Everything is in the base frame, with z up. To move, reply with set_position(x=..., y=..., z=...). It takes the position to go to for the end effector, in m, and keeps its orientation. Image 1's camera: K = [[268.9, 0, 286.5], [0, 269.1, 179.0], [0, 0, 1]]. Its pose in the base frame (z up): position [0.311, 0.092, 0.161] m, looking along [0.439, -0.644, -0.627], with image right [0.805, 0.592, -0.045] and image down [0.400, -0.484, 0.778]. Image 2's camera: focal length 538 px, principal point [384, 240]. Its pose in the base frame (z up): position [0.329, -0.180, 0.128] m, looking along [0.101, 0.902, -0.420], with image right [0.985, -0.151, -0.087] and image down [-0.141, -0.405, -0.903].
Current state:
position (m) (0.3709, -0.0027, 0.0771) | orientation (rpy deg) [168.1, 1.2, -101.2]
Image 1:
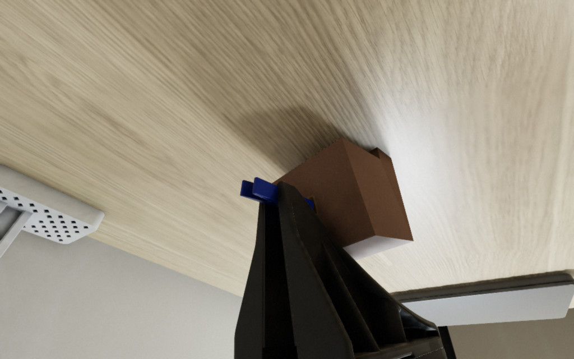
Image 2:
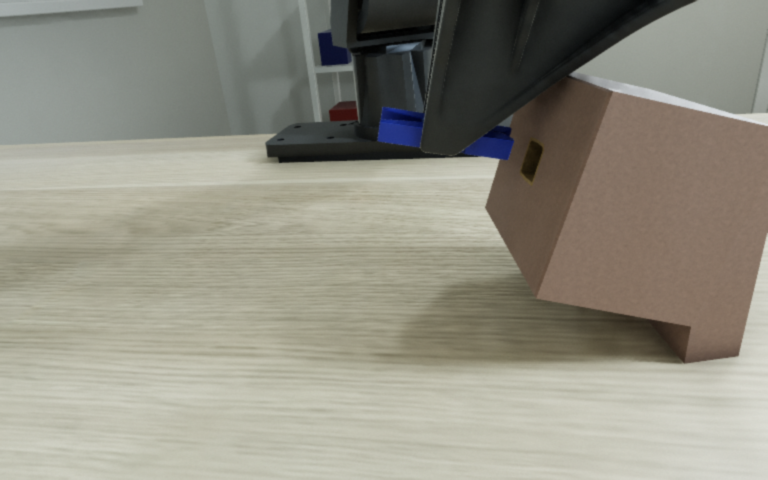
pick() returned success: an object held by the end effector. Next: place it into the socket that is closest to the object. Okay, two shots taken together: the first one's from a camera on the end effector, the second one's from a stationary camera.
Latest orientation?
[168.1, 1.2, -101.2]
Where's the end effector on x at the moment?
0.3709 m
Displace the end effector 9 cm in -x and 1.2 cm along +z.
set_position(x=0.2809, y=-0.0027, z=0.0891)
